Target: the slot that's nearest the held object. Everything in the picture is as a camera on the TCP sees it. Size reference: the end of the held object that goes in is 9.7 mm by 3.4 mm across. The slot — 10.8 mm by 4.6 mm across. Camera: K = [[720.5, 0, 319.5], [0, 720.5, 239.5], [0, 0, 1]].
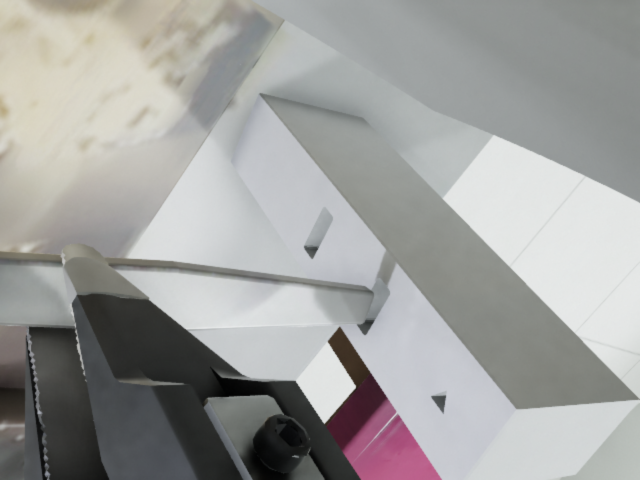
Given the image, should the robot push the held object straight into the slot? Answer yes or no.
No. Twist the held object 15.2° clockwise, as seen from its back end. Then push it straight in.
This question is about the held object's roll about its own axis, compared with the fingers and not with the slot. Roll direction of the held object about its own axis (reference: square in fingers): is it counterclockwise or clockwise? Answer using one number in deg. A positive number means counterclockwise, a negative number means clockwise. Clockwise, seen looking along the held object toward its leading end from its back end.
16.9
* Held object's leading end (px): (366, 305)
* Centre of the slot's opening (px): (372, 306)
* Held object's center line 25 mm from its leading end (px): (248, 299)
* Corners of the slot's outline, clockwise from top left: (378, 276), (391, 292), (365, 336), (353, 320)
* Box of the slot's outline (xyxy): [353, 276, 391, 336]
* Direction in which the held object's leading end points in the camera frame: [0.81, 0.09, 0.59]
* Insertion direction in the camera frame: [0.80, 0.09, 0.59]
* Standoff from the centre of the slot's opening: 2 mm
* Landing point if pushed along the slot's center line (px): (372, 305)
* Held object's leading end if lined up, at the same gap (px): (365, 306)
